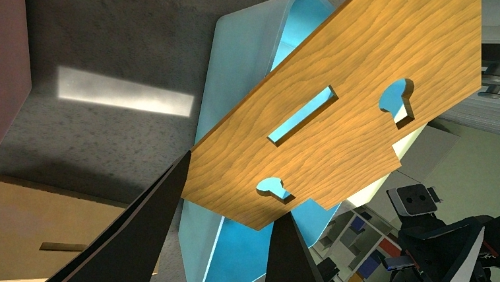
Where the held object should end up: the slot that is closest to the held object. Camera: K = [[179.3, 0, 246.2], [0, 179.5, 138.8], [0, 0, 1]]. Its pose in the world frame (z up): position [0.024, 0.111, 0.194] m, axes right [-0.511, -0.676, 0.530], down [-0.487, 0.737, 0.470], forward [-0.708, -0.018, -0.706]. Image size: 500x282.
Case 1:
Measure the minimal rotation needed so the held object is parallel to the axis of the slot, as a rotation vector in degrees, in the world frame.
[-12, -4, -7]
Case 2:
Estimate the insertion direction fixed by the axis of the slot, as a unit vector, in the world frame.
[0.00, 0.87, -0.49]
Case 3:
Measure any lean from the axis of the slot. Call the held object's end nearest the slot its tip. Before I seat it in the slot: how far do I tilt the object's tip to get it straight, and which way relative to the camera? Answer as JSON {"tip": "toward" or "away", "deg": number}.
{"tip": "toward", "deg": 3}
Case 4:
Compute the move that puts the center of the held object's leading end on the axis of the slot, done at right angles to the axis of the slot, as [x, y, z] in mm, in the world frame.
[-2.1, -0.9, -1.6]
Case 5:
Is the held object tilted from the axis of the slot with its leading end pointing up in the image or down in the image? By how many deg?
14° down
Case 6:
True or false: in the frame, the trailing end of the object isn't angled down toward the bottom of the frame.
True
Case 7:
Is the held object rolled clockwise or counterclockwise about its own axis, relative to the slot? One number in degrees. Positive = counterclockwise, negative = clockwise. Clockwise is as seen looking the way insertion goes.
-12
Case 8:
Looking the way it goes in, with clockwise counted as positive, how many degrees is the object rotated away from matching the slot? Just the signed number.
+12
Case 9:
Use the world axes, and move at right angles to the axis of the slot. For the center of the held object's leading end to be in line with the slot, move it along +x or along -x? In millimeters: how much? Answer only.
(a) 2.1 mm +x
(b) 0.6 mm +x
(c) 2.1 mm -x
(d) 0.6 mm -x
c
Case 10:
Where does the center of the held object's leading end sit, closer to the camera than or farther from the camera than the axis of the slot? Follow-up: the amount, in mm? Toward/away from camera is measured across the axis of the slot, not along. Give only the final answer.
2.6 mm closer
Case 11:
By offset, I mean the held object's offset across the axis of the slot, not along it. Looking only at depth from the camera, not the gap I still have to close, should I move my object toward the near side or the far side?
Toward the far side.
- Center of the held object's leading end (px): [216, 210]
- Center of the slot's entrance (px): [102, 249]
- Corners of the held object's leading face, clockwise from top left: [158, 180], [256, 225], [258, 231], [156, 187]
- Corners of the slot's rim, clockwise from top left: [42, 242], [145, 248], [144, 254], [38, 250]
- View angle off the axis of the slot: 27°
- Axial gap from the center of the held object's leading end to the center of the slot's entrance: 114.2 mm
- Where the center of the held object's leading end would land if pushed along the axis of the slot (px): [98, 251]
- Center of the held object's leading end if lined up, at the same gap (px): [218, 207]
